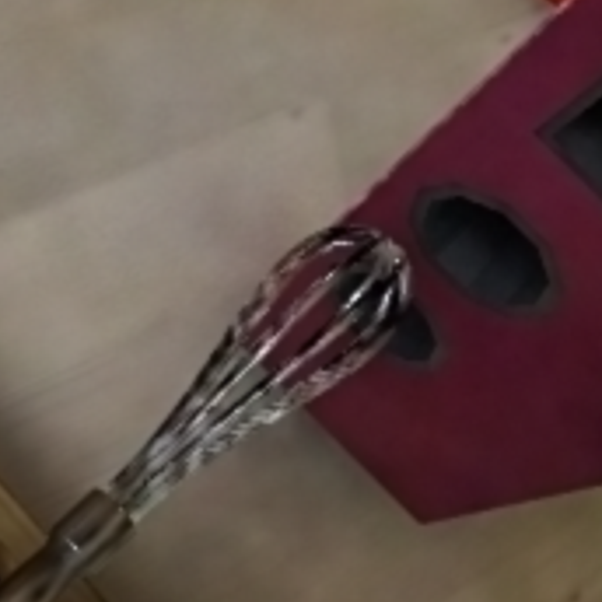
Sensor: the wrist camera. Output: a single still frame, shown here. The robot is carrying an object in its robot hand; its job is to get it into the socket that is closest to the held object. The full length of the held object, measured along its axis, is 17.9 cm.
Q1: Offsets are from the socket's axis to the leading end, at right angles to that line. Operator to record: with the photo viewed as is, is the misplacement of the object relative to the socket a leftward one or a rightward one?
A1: Leftward

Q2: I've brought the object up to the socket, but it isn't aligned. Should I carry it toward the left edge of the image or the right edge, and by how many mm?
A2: The right edge, 10 mm

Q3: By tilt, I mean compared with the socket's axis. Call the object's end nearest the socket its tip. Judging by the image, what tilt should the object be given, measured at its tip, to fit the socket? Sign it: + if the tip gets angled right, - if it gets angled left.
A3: -1.6°

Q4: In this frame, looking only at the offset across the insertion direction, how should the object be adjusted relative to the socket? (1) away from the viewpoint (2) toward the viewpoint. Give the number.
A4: 1

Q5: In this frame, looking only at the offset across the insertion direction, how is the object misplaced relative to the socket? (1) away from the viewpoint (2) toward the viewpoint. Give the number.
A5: 2
